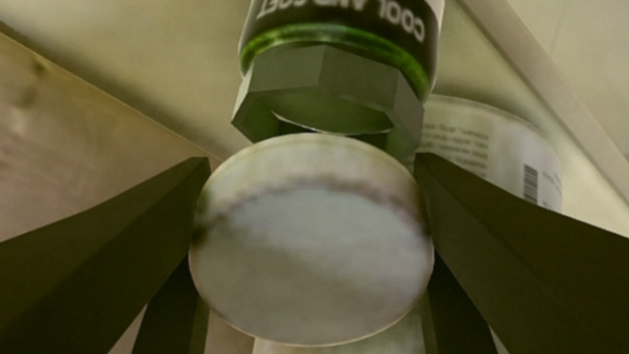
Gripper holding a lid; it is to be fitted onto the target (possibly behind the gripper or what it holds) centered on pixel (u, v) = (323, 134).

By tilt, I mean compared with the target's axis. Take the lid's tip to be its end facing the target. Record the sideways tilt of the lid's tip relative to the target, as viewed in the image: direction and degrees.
Left, 7°

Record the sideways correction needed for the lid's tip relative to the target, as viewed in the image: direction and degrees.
Right, 7°

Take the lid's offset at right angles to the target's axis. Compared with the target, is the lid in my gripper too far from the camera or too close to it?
It's too far from the camera.

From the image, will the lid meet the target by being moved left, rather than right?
Yes

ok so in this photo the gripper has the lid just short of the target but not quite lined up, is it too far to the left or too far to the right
too far to the right

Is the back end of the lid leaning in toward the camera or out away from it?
toward

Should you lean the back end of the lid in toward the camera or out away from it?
away
